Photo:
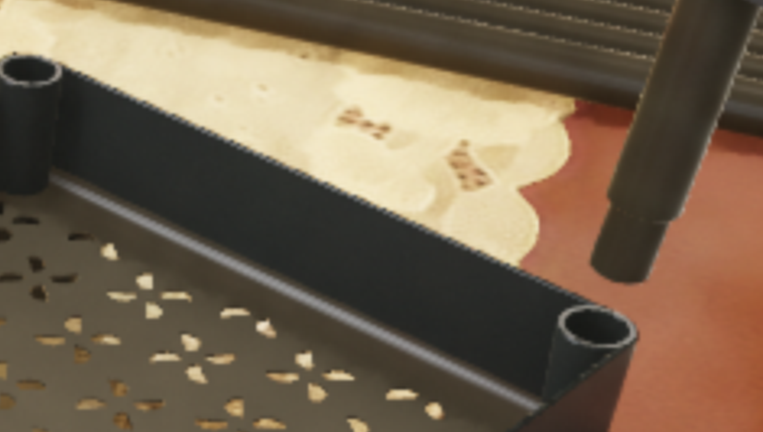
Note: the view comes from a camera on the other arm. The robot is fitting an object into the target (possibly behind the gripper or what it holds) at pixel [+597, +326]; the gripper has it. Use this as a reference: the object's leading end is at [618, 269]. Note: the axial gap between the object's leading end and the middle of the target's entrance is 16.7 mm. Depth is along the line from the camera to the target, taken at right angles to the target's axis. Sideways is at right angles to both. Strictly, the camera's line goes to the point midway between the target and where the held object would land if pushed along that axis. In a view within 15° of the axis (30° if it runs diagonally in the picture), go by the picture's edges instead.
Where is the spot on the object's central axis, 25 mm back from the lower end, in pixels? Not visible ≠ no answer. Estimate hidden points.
[655, 172]

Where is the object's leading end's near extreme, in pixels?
[615, 283]

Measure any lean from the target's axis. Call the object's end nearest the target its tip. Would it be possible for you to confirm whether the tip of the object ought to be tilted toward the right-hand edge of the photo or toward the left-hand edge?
It ought to be tilted toward the right-hand edge.

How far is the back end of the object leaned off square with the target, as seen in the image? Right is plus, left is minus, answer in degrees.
5.7°

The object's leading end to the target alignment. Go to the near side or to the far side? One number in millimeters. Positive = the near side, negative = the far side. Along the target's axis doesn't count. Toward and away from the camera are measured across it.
-2

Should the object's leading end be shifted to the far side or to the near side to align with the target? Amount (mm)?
far side, 2 mm

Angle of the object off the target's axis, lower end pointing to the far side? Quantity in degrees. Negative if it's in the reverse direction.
-4.0

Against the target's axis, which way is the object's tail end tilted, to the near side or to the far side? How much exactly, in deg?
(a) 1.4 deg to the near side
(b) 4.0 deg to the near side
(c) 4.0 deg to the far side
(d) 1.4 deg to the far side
c

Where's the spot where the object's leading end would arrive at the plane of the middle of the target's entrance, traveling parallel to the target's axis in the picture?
[602, 331]

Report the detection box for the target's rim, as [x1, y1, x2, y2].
[565, 310, 628, 343]

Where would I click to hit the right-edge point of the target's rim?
[628, 333]
